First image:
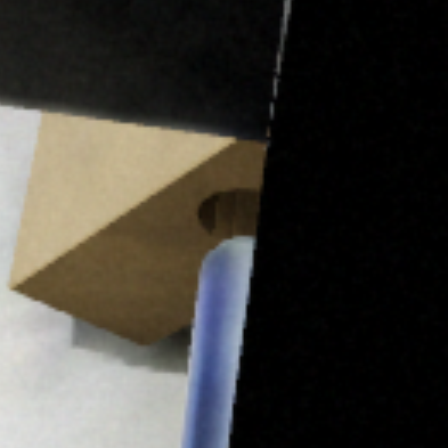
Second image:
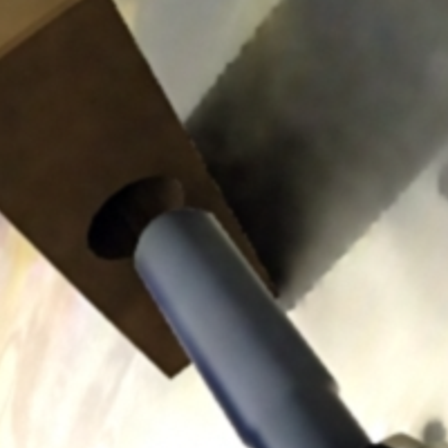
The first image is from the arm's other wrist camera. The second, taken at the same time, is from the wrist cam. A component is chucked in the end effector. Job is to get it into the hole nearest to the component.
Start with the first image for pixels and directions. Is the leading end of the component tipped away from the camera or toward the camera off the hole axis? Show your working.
If it were straight, the component would be seen about 61° from end-on
It's seen about 54° from end-on
Its tail end leans 61 - 54 = 7° toward the camera, so its leading end points away from the camera
So: Away

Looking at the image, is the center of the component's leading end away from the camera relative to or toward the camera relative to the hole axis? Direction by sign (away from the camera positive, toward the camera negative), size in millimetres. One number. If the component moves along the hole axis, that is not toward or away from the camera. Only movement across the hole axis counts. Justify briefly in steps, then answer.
The first image: leading end at (250, 258), hole at (255, 221)
The second image: leading end at (170, 234), hole at (136, 219)
Let g be the gap along the axis, d the offset away from the first image's camera, and s the offset to the right in the first image
s ≈ 0.0 mm
In the first image it looks 4.9 mm out along the axis: 0.86 g + 0.52 d = 4.9
In the second image it looks 2.5 mm across the axis (right is positive): 0.58 d + 0.81 s = 2.5
Solving: g = 3.1 mm, d = 4.3 mm
So: 4.3

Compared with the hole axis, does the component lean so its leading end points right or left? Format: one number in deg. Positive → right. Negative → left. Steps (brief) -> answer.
Leading end at (250, 258)
10 mm back along its center line: (245, 321)
If it were straight, that would be at (242, 326)
The difference has a component of 2.0 px right
At about 7.69 px/mm, that's 2.0 / 7.69 = 0.3 mm
Its tail end leans asin(0.3 / 10) = 2° that way, so its leading end points left
So: -2
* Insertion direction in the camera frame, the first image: [0.11, -0.93, 0.34]
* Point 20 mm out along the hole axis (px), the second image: (210, 319)
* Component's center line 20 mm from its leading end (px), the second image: (235, 332)
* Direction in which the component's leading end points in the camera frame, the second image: [-0.54, -0.67, 0.50]
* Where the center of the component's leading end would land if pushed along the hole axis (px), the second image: (159, 220)
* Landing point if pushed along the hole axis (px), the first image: (253, 238)
